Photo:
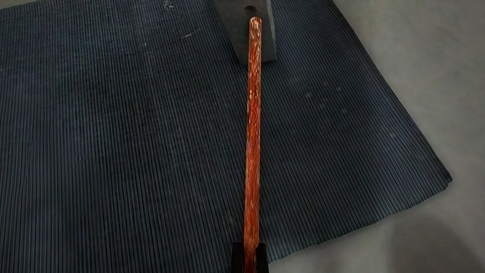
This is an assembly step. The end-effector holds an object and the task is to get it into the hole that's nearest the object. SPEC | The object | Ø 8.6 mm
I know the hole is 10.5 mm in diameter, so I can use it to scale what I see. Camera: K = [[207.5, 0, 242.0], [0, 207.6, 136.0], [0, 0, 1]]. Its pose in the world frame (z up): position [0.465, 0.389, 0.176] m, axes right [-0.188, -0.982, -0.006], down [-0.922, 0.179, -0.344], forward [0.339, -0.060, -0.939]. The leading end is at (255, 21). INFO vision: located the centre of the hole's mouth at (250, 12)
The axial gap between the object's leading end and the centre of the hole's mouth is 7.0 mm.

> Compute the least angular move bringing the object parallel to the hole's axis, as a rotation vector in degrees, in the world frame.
[2, 8, 1]
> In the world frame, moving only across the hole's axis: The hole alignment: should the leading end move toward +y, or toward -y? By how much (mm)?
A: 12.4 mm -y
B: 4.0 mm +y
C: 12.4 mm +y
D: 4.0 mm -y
B
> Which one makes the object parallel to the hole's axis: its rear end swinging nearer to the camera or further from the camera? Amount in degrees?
nearer, 8.0°
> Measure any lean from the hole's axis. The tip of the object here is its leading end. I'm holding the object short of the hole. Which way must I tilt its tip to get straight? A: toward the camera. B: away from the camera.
B
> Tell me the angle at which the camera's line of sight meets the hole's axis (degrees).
38.9°
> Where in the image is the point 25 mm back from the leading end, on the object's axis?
(254, 51)
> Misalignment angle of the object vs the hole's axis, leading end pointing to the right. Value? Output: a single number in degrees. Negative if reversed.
1.2
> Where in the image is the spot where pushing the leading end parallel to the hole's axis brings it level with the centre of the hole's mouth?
(255, 14)
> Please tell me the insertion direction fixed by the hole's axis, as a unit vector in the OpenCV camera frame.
[0.02, -0.94, 0.34]
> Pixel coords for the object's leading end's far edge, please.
(255, 25)
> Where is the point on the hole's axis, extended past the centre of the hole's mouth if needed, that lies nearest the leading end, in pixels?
(250, 19)
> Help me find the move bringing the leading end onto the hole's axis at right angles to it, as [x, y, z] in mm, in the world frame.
[0.8, 4.0, 1.7]
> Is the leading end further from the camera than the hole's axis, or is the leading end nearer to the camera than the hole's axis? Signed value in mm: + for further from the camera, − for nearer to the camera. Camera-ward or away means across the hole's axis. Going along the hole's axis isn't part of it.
1.8
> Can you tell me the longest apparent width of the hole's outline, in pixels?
14 px
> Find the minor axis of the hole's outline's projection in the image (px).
13 px
